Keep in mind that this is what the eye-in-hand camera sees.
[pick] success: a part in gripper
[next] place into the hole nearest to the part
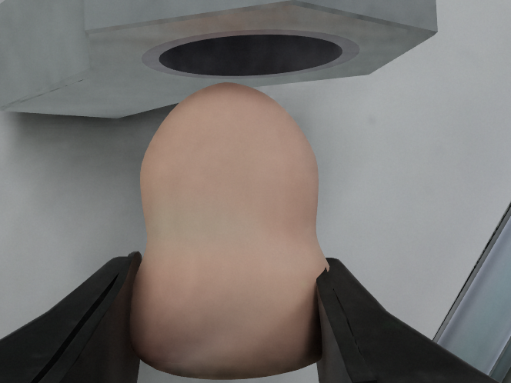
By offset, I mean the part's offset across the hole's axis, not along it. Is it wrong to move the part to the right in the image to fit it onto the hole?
No
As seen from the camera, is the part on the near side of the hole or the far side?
near
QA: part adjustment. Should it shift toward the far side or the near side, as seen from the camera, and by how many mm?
Far side, 6.7 mm
